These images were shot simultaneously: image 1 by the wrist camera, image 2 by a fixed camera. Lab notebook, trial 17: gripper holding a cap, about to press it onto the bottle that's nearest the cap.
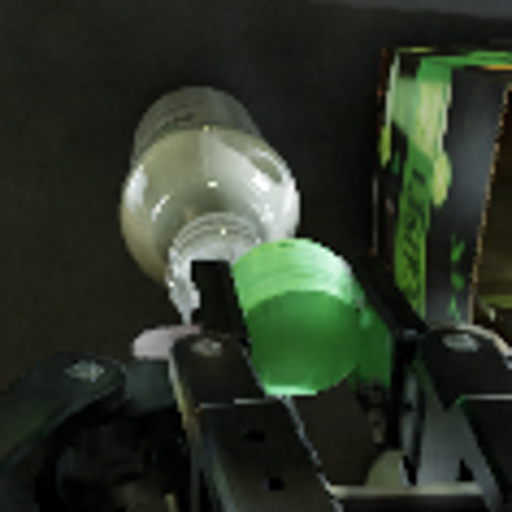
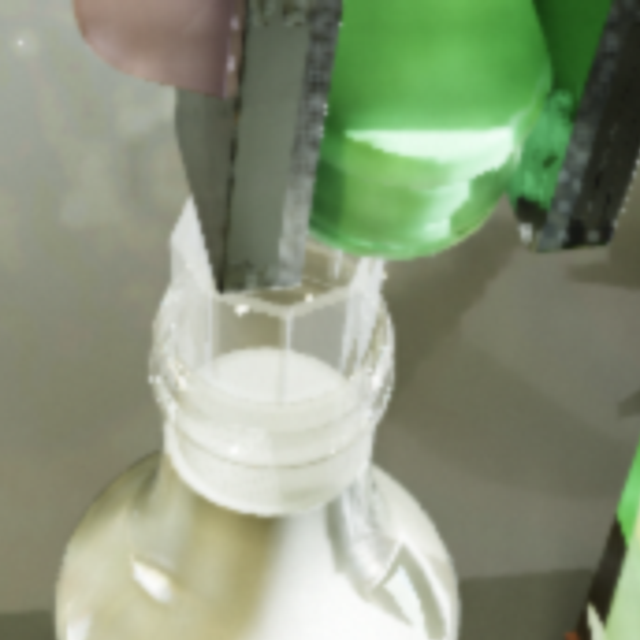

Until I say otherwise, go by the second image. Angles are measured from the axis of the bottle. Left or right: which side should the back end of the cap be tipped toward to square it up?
Left
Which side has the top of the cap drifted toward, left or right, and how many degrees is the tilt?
Right, 6°
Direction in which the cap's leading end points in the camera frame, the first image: [0.01, -0.54, 0.84]
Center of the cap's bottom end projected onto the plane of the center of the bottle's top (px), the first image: [279, 283]
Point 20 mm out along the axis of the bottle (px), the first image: [235, 348]
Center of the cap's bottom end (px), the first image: [282, 291]
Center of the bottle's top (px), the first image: [227, 307]
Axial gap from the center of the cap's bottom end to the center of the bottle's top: 5 mm
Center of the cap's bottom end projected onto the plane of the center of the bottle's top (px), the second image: [374, 179]
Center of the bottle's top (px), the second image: [279, 235]
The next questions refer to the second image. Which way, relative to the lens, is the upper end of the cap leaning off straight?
Toward the lens
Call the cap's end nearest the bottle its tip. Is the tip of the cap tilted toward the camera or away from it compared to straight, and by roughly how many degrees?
Away from the camera, 12°
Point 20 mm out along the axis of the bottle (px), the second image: [289, 73]
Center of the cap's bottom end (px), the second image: [379, 144]
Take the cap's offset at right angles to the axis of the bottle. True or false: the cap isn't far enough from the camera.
False
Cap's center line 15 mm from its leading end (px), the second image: [408, 48]
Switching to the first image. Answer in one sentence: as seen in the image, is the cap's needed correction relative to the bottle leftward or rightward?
Its needed correction is leftward.
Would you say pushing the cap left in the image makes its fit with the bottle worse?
No
